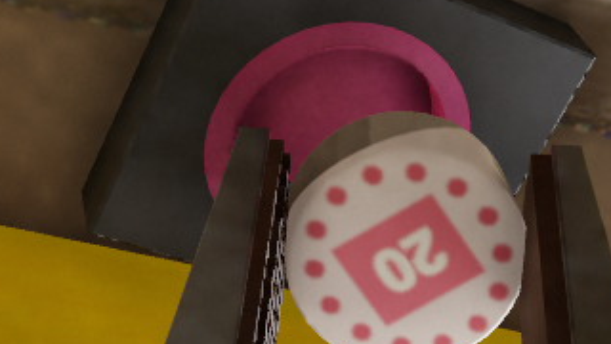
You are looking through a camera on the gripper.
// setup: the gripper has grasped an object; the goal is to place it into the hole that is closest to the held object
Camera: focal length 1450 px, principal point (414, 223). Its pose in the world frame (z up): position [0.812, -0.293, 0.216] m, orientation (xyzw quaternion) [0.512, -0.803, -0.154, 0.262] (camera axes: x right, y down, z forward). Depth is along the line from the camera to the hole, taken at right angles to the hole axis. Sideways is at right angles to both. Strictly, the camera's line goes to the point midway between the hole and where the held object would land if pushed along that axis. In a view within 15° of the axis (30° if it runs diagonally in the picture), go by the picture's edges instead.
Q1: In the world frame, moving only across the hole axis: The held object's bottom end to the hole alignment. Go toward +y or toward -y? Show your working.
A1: Move to the right ≈ -3.6 mm, along [0.01, -1.00, 0.00]
Move away from the viewer ≈ -3.7 mm, along [-1.00, -0.01, 0.00]
y: -3.6 × -1.0 + -3.7 × -0.01 = 3.6 mm
Answer: +y
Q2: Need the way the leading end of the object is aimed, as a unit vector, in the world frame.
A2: [-0.22, -0.10, -0.97]
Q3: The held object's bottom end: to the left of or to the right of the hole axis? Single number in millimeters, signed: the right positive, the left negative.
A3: 3.6
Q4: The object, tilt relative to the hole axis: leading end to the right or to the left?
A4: Right
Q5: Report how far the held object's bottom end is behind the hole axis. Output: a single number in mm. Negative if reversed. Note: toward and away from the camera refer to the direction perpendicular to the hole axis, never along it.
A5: 3.7
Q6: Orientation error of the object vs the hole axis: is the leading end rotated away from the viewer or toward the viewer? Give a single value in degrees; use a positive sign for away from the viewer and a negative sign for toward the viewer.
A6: 13
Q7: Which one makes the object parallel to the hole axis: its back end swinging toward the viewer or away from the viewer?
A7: Away
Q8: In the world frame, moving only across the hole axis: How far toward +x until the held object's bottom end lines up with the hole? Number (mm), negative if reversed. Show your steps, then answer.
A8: Move to the right ≈ -3.6 mm, along [0.01, -1.00, 0.00]
Move away from the viewer ≈ -3.7 mm, along [-1.00, -0.01, 0.00]
x: -3.6 × 0.01 + -3.7 × -1.0 = 3.7 mm
Answer: 3.7
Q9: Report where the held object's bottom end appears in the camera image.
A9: (399, 219)
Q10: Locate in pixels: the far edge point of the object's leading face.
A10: (440, 312)
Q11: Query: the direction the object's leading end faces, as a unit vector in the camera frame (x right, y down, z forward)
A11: [-0.09, -0.38, 0.92]
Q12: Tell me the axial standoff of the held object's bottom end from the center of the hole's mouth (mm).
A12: 20.2 mm
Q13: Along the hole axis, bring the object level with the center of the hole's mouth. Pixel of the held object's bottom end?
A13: (368, 156)
